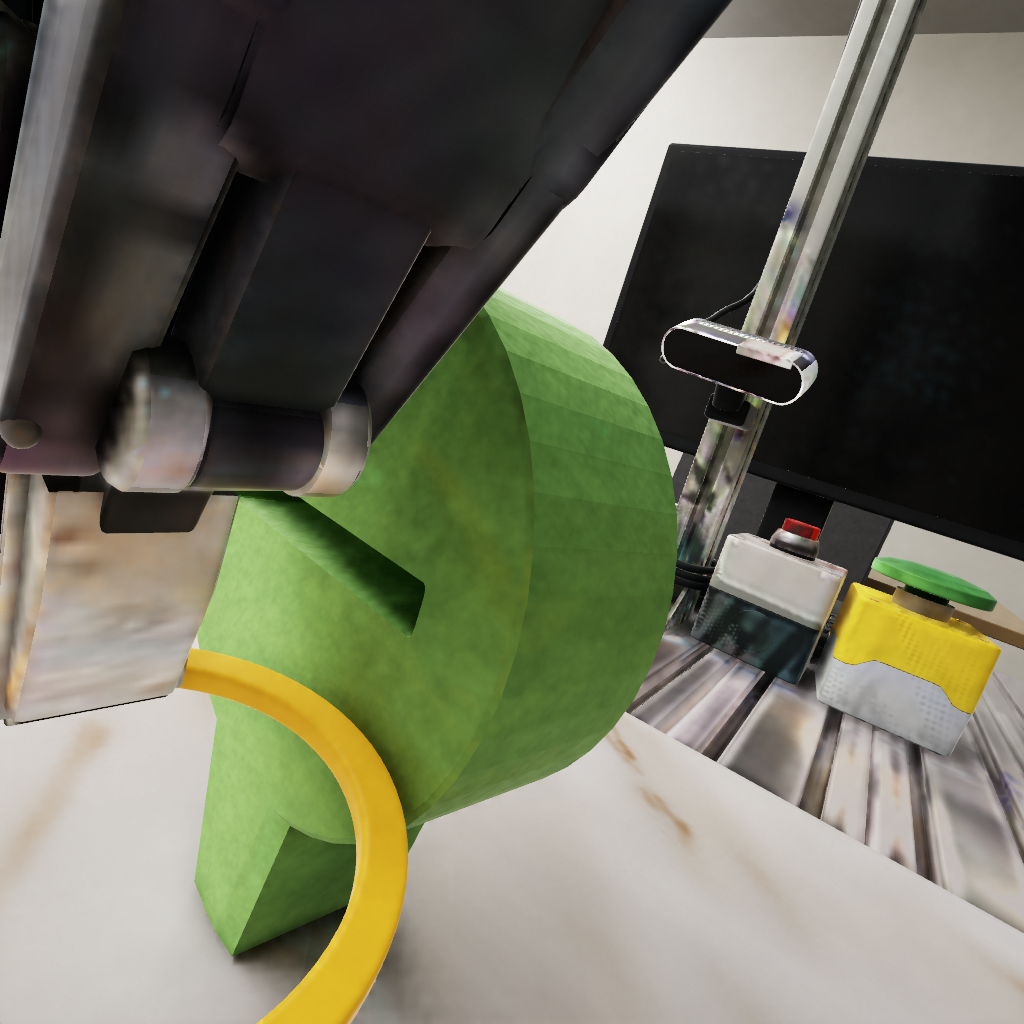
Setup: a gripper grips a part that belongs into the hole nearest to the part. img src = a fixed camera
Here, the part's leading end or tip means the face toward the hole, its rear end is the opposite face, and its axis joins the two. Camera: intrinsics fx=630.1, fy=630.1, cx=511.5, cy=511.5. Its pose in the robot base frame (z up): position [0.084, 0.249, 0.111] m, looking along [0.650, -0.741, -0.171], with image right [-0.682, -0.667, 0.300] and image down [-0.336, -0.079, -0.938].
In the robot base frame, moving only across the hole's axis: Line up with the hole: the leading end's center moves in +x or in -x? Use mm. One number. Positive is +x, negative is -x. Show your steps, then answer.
Move down in the image ≈ -34.4 mm, along [-0.49, 0.00, -0.87]
Move away from the camera ≈ 15.7 mm, along [0.87, 0.00, -0.49]
x: -34.4 × -0.49 + 15.7 × 0.87 = 30.5 mm
So: +30.5
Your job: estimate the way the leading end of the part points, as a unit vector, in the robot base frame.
[0.01, -1.00, 0.06]
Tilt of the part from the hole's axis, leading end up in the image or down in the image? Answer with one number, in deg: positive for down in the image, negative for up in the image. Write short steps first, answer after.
Leading end at (369, 753)
30 mm back along its center line: (134, 826)
If it were straight, that would be at (136, 811)
The difference has a component of 16.3 px down in the image
At about 9.93 px/mm, that's 16.3 / 9.93 = 1.6 mm
Its rear end leans asin(1.6 / 30) = 3° that way, so its leading end points up in the image
So: -3
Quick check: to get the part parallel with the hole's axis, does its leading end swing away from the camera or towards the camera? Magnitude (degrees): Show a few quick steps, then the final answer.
Leading end at (369, 753)
30 mm back along its center line: (134, 826)
If it were straight, that would be at (136, 811)
The difference has a component of 2.3 px away from the camera
At about 3.57 px/mm, that's 2.3 / 3.57 = 0.6 mm
Its rear end leans asin(0.6 / 30) = 1° that way, so its leading end points towards the camera
So: 1° away
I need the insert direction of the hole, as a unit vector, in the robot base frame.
[0.00, -1.00, 0.00]
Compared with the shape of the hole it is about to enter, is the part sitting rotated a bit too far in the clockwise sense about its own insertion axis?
Yes
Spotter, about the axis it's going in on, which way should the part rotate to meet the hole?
Counterclockwise
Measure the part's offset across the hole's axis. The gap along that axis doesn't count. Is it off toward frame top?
No
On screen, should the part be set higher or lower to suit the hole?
higher
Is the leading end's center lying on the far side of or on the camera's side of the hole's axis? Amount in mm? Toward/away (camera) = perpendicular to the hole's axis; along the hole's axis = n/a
15.7 mm to the camera's side
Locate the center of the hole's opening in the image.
(310, 531)
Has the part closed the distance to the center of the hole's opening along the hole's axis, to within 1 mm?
Yes
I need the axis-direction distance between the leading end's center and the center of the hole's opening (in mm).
0.5
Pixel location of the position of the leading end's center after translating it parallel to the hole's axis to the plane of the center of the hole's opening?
(372, 753)
